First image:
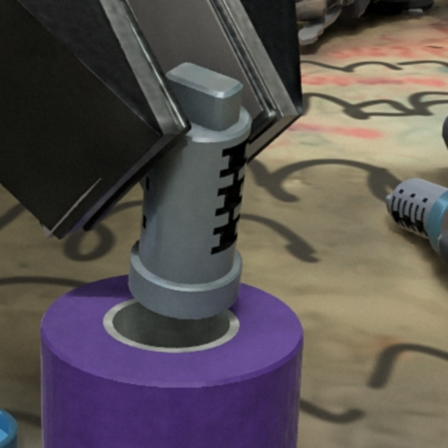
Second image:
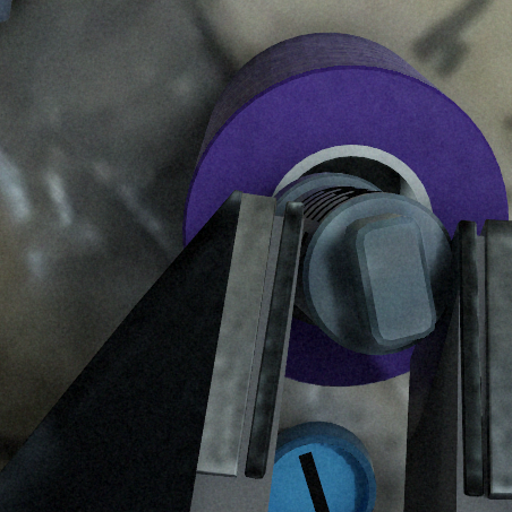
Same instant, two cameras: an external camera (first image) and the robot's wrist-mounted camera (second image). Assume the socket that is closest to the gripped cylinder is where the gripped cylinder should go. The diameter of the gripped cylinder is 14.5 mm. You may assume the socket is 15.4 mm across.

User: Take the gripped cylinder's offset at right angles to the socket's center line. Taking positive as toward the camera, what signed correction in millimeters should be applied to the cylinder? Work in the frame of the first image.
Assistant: +2 mm
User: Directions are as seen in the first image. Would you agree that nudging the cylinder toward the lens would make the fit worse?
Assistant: No
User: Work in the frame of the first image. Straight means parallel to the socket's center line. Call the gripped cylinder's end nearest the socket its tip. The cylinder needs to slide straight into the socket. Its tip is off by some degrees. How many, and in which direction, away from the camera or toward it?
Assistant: 12 degrees, away from the camera.
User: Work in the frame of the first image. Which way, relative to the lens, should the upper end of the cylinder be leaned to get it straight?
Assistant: Away from the lens
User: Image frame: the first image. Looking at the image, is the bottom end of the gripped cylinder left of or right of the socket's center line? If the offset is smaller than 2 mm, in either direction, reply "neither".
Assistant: neither
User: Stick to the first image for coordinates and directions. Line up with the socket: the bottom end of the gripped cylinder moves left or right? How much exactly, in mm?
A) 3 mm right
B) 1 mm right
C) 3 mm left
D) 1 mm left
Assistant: D
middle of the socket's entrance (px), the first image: (171, 322)
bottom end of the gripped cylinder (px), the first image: (183, 287)
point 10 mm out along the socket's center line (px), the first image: (172, 251)
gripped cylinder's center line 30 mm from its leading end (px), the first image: (203, 84)
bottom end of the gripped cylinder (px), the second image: (325, 245)
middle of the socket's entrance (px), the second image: (349, 228)
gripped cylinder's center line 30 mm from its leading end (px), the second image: (394, 279)
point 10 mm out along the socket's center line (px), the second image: (358, 256)
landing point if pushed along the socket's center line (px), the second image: (323, 234)
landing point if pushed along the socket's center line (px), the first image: (182, 314)
